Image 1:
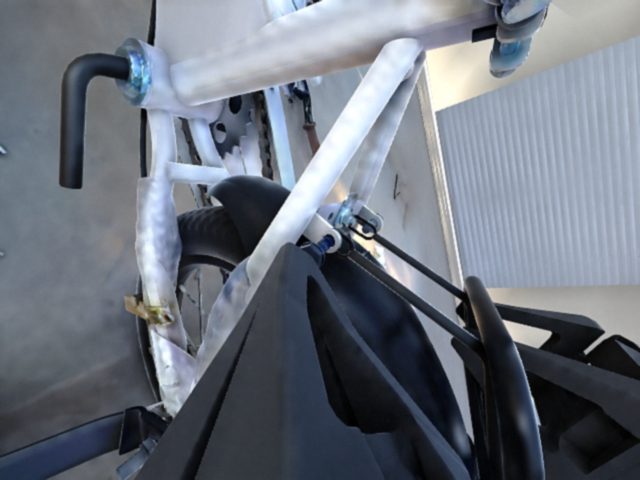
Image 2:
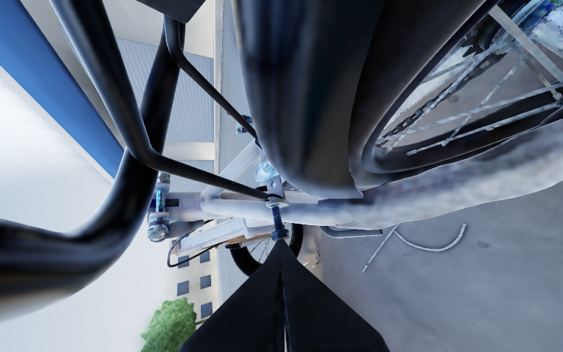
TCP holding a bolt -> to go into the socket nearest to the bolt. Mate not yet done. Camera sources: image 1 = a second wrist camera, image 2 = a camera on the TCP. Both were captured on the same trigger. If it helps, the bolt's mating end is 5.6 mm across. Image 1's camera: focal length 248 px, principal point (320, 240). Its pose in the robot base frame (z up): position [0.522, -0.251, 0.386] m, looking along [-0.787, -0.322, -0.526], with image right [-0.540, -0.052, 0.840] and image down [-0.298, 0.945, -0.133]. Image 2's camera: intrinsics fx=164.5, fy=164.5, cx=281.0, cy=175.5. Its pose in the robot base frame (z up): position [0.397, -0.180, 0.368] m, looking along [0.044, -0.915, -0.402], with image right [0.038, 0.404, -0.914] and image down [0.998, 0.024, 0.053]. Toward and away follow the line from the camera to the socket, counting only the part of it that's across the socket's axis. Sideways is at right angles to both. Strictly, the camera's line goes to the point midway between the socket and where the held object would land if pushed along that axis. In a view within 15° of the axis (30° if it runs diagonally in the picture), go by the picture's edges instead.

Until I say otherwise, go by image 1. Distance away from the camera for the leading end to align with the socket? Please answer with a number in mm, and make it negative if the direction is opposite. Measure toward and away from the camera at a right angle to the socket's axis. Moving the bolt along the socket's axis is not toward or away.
0.3

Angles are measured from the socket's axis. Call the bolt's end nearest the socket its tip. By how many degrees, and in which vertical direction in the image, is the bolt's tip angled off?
8° up

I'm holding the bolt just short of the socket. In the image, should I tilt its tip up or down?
Down
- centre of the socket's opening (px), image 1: (328, 241)
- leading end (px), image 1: (327, 242)
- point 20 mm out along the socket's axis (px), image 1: (306, 250)
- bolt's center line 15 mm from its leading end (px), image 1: (314, 253)
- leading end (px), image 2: (275, 207)
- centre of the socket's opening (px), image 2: (275, 204)
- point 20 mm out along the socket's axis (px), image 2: (280, 233)
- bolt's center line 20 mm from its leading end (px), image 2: (280, 236)
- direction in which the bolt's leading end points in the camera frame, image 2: [-0.19, -0.83, 0.53]
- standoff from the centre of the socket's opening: 2.2 mm
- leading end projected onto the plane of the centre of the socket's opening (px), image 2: (274, 204)
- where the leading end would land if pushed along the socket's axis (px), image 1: (329, 241)
